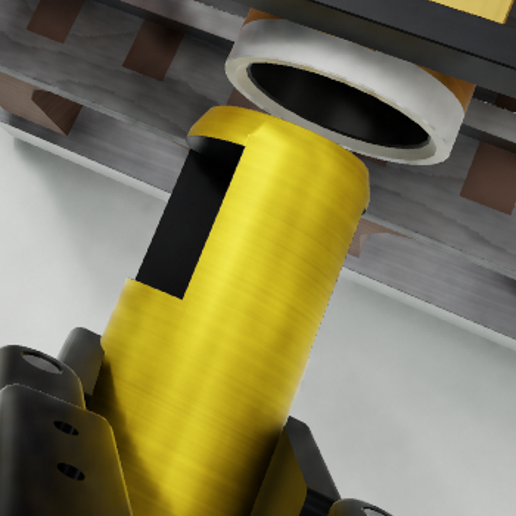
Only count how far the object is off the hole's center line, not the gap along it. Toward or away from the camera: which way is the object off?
Toward the camera

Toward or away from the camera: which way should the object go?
Away from the camera

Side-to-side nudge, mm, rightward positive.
5.1 mm
